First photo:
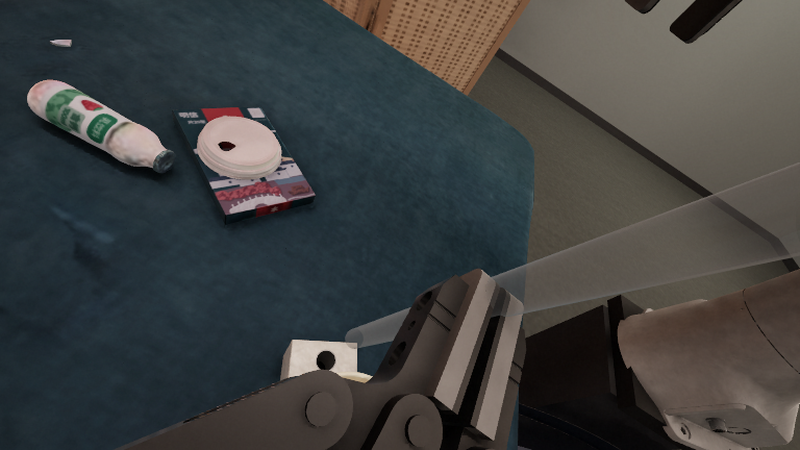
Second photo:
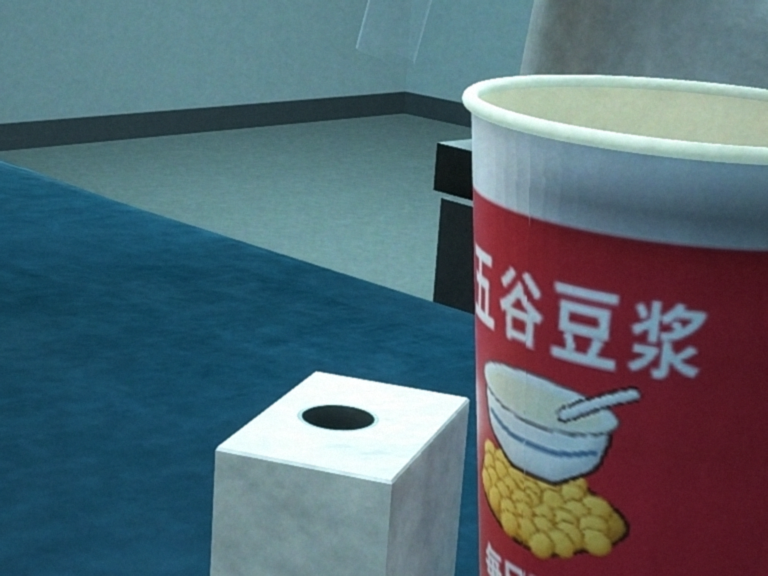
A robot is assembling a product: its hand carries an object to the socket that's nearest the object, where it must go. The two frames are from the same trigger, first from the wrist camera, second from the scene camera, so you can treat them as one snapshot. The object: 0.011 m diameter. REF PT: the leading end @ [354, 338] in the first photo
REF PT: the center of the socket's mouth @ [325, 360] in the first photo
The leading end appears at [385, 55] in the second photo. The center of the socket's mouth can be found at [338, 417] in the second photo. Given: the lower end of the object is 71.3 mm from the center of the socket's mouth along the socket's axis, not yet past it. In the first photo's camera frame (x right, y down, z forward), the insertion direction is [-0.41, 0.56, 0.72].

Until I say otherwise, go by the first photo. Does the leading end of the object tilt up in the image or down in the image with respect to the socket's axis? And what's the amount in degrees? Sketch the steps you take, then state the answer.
Leading end at [354, 338]
50 mm back along its center line: [389, 328]
If it were straight, that would be at [387, 306]
The difference has a component of 20.2 px down in the image
At about 2.1 px/mm, that's 20.2 / 2.1 = 9.6 mm
Its back end leans asin(9.6 / 50) = 11° that way, so its leading end points up in the image
=> Up, 11 degrees
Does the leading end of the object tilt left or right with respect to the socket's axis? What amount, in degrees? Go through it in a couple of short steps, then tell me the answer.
Leading end at [354, 338]
50 mm back along its center line: [389, 328]
If it were straight, that would be at [387, 306]
The difference has a component of 3.8 px right
At about 2.03 px/mm, that's 3.8 / 2.03 = 1.9 mm
Its back end leans asin(1.9 / 50) = 2° that way, so its leading end points left
=> Left, 2 degrees
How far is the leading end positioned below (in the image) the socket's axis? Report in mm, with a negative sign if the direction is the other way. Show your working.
Leading end at [354, 338], socket at [325, 360]
Gap along the axis ≈ 71.3 mm
Pushed straight in, it lands at [324, 367]
Its miss has a component of 6.8 px down in the image
Scale that way ≈ 1.43 px/mm
Offset = 6.8 / 1.43 = 4.8 mm
=> +4.8
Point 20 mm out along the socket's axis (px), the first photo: [332, 353]
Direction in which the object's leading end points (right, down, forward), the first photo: [-0.44, 0.38, 0.81]
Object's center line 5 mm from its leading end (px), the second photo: [392, 28]
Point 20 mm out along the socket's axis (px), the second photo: [344, 319]
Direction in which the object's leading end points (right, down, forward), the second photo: [-0.26, 0.92, 0.29]
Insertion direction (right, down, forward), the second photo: [-0.07, 0.96, 0.26]
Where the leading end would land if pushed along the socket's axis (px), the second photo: [360, 422]
